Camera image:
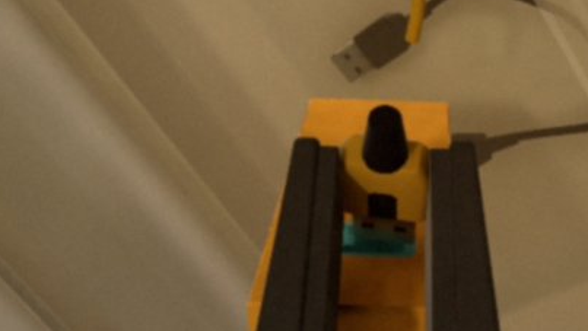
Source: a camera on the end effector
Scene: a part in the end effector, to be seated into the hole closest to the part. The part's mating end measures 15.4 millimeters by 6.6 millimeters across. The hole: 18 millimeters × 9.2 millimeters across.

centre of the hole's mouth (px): (359, 238)
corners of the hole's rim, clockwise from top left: (316, 224), (405, 227), (404, 254), (310, 250)
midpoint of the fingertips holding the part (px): (384, 183)
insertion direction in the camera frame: [-0.03, 0.87, 0.49]
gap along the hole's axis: 3 mm
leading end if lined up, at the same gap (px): (359, 225)
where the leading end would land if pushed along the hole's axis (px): (385, 244)

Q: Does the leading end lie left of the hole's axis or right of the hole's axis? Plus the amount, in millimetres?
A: right, 5 mm

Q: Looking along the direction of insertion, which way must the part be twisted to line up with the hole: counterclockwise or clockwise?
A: counterclockwise

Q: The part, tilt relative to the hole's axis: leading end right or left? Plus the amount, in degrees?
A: right, 1.0°

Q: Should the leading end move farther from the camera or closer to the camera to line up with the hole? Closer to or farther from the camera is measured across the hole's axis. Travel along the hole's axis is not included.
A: farther

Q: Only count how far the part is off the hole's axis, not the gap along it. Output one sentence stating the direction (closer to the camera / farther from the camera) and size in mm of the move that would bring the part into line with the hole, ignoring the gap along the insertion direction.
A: Move it 2 mm farther from the camera.

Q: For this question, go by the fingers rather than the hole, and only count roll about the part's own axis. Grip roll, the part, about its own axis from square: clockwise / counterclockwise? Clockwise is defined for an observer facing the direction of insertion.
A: clockwise

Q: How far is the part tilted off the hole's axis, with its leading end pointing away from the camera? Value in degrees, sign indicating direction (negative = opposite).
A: 30.3

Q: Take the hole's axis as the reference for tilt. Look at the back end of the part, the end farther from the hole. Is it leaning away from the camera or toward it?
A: Toward it
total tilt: 30.4°
